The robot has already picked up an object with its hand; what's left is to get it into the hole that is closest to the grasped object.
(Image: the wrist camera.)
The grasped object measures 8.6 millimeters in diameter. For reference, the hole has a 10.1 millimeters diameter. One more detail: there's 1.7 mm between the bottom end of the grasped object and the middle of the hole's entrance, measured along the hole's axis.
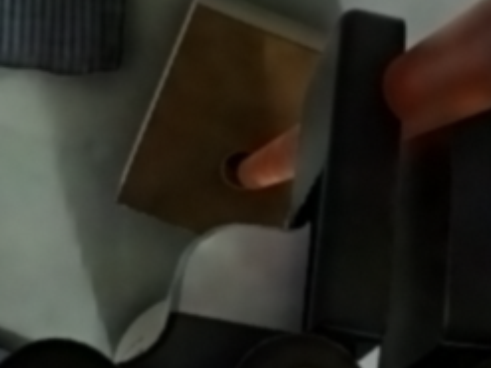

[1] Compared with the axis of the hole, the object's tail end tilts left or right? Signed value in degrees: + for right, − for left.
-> 6

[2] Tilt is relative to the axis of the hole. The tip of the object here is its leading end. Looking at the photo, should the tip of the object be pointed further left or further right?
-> It should be pointed further right.

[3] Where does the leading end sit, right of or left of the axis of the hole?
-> Right

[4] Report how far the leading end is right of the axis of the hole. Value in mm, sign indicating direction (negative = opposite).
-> 2.9

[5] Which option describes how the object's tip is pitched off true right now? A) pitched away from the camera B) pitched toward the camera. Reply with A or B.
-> A

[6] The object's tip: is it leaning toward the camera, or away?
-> away

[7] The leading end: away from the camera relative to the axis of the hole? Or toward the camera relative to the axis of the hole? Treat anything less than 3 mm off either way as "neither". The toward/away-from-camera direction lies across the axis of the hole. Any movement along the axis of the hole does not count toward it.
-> neither

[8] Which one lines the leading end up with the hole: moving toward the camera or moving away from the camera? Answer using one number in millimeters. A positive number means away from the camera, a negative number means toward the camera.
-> -0.3

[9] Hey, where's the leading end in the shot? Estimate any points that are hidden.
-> [254, 172]

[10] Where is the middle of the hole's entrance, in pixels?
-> [242, 169]

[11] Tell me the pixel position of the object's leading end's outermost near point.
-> [252, 156]

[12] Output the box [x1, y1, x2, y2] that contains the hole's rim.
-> [223, 151, 262, 187]

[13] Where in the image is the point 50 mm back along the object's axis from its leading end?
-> [277, 161]

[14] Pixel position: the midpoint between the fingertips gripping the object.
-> [396, 61]

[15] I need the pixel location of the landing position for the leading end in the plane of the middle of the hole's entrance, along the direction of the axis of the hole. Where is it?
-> [253, 170]

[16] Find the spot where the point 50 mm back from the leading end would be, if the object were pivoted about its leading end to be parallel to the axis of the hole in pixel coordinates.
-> [258, 252]
